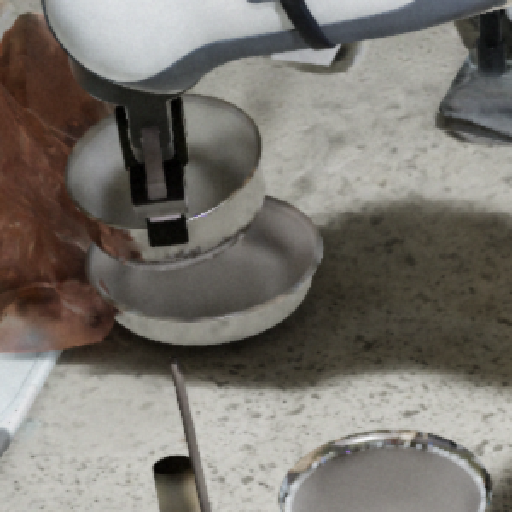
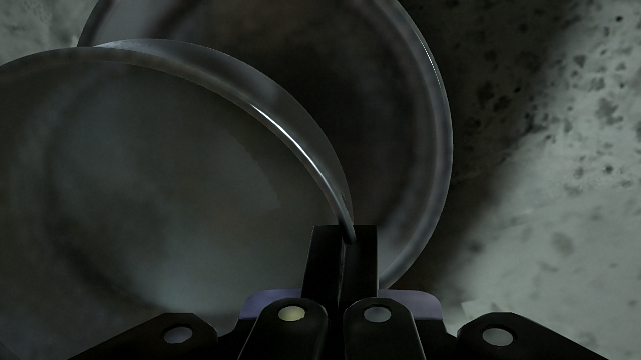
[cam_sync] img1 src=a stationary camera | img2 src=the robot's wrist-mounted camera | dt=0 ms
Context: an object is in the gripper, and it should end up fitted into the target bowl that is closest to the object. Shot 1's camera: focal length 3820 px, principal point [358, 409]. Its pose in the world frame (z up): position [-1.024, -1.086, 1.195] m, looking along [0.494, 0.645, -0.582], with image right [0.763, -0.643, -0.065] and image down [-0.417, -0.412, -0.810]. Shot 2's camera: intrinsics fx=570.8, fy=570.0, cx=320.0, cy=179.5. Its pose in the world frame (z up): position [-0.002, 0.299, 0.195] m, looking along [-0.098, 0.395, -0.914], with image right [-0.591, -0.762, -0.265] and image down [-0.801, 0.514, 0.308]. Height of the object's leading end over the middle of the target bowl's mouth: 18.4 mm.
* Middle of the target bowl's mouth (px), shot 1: [203, 252]
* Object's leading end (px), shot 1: [178, 216]
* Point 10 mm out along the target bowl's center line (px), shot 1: [201, 237]
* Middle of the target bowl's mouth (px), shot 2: [243, 147]
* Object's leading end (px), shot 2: [189, 198]
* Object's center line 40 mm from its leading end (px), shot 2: [136, 272]
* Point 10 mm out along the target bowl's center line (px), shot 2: [230, 155]
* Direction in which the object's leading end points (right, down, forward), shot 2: [0.12, -0.42, 0.90]
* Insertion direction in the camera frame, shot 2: [0.27, -0.31, 0.91]
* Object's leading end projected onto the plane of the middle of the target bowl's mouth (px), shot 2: [214, 180]
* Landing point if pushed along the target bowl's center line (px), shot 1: [181, 243]
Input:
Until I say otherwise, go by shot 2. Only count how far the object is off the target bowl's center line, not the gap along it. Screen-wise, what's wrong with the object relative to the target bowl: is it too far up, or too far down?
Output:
It's too far down on the screen.
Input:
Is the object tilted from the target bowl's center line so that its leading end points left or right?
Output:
Left
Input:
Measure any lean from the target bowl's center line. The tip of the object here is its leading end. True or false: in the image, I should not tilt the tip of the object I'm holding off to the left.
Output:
True
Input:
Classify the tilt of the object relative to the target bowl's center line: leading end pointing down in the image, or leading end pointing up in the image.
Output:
Up
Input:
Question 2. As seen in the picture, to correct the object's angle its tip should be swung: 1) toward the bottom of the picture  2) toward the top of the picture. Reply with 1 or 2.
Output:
1
